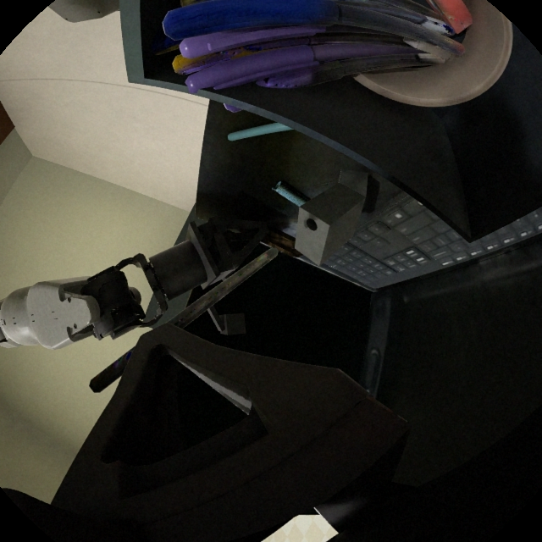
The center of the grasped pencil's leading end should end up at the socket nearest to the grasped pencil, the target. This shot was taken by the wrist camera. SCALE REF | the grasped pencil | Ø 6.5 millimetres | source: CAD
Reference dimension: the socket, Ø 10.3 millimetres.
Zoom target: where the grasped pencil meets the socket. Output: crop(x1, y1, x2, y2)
crop(220, 190, 340, 310)
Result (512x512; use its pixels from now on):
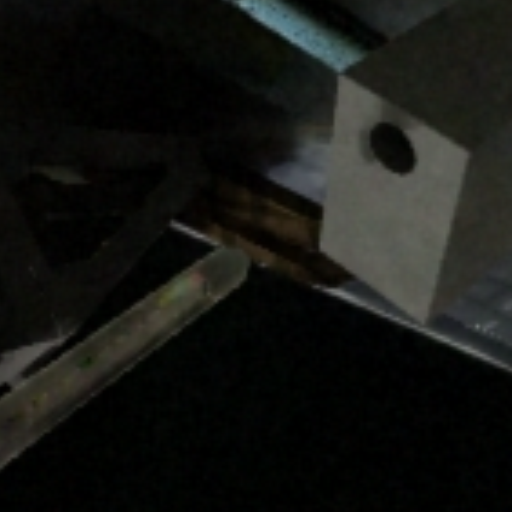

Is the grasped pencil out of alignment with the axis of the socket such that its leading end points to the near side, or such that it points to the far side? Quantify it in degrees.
22.7 degrees to the far side

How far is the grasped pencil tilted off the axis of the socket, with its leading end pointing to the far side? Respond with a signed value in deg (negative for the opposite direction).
22.7

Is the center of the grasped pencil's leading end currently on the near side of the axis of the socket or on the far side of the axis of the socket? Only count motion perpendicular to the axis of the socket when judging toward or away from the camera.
Far side
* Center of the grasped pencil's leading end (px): (236, 260)
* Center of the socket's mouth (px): (392, 148)
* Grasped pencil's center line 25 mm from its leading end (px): (147, 325)
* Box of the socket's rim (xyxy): [369, 121, 416, 175]
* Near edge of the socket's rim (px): (408, 137)
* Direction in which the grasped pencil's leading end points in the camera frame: [0.52, -0.43, 0.74]
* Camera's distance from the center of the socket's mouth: 17.9 cm
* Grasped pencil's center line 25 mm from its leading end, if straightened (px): (117, 347)
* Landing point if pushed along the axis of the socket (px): (378, 157)
